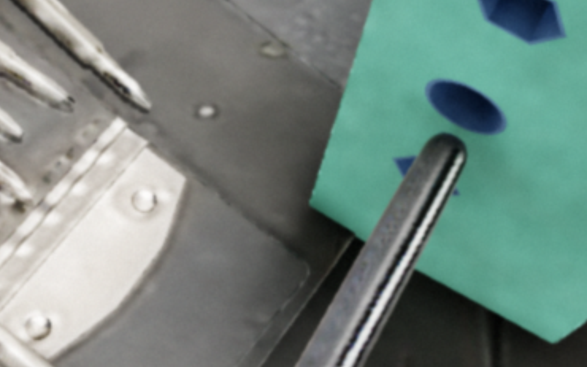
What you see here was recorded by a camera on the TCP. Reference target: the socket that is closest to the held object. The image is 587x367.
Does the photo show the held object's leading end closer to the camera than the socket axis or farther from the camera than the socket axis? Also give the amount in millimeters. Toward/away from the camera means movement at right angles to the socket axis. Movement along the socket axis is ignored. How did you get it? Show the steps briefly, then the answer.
Leading end at (455, 136), socket at (465, 107)
Gap along the axis ≈ 1.8 mm
Pushed straight in, it lands at (461, 123)
Its miss has a component of 16.2 px farther from the camera
Scale that way ≈ 3.92 px/mm
Offset = 16.2 / 3.92 = 4.1 mm
Answer: 4.1 mm farther
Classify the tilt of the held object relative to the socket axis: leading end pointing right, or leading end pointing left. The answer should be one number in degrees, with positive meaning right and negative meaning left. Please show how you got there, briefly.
Leading end at (455, 136)
20 mm back along its center line: (374, 283)
If it were straight, that would be at (377, 281)
The difference has a component of 1.0 px left
At about 8.95 px/mm, that's 1.0 / 8.95 = 0.1 mm
Its rear end leans asin(0.1 / 20) = 0° that way
Answer: 0
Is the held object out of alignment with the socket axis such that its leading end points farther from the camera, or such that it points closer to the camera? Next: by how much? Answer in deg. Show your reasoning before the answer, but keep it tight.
Leading end at (455, 136)
20 mm back along its center line: (374, 283)
If it were straight, that would be at (377, 281)
The difference has a component of 3.3 px farther from the camera
At about 2.7 px/mm, that's 3.3 / 2.7 = 1.2 mm
Its rear end leans asin(1.2 / 20) = 3° that way, so its leading end points closer to the camera
Answer: 3° closer
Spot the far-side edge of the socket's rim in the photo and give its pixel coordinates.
(456, 123)
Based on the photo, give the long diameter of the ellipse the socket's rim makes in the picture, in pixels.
81
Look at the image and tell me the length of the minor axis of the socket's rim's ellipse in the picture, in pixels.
37
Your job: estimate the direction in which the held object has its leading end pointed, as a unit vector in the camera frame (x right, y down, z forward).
[0.47, -0.85, 0.25]
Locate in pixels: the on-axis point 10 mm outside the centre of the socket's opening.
(426, 179)
